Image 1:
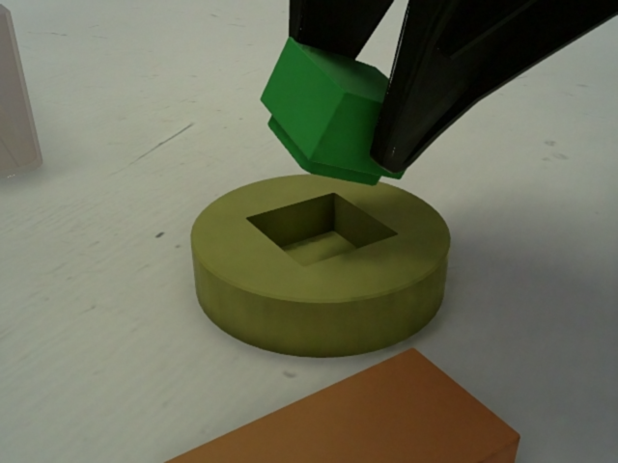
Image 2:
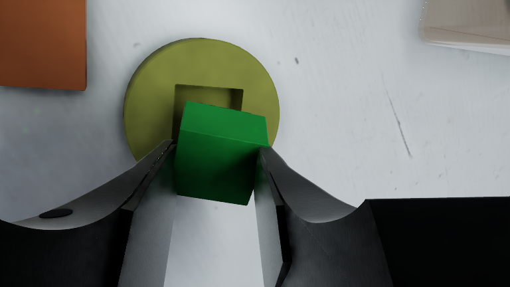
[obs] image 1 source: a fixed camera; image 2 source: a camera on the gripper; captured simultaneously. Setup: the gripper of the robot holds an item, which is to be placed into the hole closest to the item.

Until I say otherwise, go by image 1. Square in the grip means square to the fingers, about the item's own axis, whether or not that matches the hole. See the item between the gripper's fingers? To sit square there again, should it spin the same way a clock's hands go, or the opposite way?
It should spin the opposite way to a clock's hands, by 13°.

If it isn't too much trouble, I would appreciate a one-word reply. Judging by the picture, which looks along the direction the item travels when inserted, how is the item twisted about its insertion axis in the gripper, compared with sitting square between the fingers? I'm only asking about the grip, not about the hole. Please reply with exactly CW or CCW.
CW

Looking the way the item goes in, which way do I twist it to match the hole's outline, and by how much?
Counterclockwise, 4°

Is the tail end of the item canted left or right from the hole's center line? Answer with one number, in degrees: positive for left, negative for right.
-26

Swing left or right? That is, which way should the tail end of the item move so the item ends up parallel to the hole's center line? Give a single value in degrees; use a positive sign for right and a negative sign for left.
-26

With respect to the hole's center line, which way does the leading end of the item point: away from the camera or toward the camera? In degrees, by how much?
Toward, 1°
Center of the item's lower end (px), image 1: [321, 154]
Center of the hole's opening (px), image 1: [320, 225]
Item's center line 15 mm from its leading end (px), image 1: [346, 107]
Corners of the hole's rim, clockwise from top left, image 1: [244, 217], [334, 192], [399, 234], [302, 267]
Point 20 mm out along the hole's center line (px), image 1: [320, 163]
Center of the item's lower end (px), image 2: [218, 133]
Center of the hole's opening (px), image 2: [207, 120]
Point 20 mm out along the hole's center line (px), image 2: [217, 131]
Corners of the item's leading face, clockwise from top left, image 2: [192, 100], [257, 113], [241, 162], [182, 151]
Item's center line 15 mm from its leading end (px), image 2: [217, 155]
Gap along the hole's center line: 22.7 mm
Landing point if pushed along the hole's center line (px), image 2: [207, 120]
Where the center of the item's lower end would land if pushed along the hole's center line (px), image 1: [320, 226]
